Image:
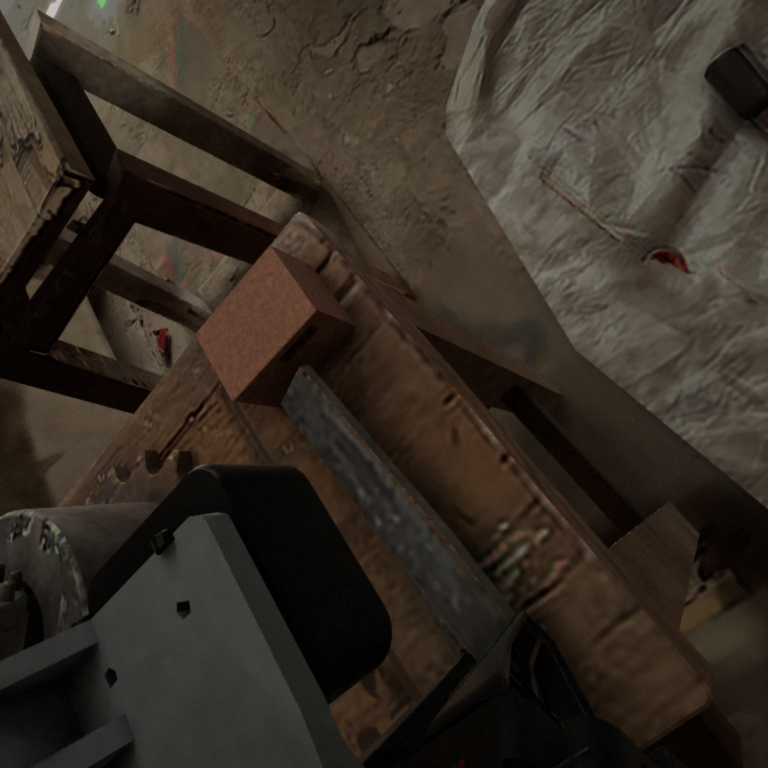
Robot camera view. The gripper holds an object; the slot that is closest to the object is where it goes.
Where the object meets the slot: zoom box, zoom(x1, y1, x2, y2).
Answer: zoom(160, 290, 420, 550)
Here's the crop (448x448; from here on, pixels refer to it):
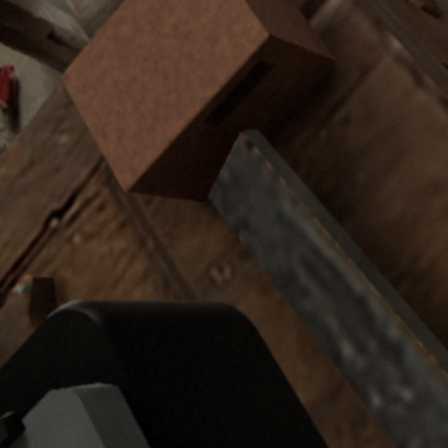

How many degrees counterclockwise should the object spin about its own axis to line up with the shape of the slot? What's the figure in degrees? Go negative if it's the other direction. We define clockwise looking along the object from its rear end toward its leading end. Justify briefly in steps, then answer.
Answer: Across its leading end, its midline runs from (213,189) to (249,129)
Matched to the slot, that would run from (206,189) to (255,129)
So it's rolled about 14° counterclockwise
So: -14

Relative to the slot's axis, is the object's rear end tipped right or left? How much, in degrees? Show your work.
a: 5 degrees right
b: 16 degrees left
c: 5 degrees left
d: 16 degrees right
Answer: Leading end at (230,160)
50 mm back along its center line: (359,322)
If it were straight, that would be at (339,333)
The difference has a component of 22.5 px right
At about 4.74 px/mm, that's 22.5 / 4.74 = 4.7 mm
Its rear end leans asin(4.7 / 50) = 5° that way, so its leading end points left
So: a

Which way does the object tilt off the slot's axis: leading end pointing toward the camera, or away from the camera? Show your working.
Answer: If it were straight, the object would be seen about 60° from end-on
It's seen about 62° from end-on
Its rear end leans 62 - 60 = 2° away from the camera, so its leading end points toward the camera
So: toward

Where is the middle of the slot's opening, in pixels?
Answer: (239,93)

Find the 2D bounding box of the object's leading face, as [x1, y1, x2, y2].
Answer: [206, 129, 256, 189]

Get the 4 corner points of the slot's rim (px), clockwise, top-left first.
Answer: (260,59), (275,65), (219,125), (202,122)

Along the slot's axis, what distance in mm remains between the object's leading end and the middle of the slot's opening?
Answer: 14.5 mm

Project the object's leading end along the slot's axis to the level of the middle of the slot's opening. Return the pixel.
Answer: (202,115)

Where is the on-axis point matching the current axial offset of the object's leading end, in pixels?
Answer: (267,137)
